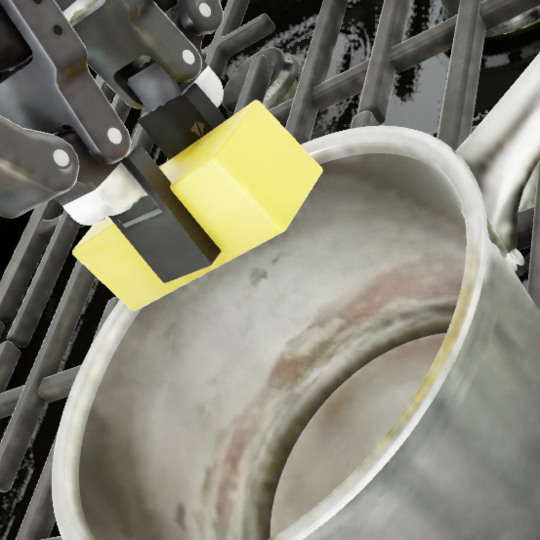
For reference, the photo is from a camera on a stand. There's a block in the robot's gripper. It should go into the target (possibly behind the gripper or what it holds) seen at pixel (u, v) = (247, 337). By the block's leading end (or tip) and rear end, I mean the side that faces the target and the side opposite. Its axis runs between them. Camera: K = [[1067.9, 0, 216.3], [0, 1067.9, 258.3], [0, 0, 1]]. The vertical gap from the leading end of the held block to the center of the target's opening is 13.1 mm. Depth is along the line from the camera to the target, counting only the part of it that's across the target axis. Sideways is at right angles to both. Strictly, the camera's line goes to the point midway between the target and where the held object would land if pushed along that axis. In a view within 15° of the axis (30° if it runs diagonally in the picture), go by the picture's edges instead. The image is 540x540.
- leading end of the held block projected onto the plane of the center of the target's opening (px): (252, 272)

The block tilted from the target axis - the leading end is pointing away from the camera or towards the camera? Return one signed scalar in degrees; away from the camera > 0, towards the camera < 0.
-14

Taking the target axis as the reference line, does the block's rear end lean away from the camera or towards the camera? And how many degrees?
away, 14 degrees
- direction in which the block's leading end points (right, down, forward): [0.69, 0.69, 0.24]
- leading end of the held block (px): (223, 246)
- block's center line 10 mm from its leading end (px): (199, 222)
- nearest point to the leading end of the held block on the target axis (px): (216, 311)

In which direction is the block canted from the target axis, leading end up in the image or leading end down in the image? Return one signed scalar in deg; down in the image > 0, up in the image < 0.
4

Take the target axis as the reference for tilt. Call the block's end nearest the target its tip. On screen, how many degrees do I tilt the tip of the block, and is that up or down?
4°, up

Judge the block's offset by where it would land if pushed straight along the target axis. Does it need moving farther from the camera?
No.

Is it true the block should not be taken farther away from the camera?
Yes
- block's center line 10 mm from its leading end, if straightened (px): (200, 226)

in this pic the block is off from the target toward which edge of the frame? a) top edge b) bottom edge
a

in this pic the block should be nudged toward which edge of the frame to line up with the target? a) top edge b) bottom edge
b
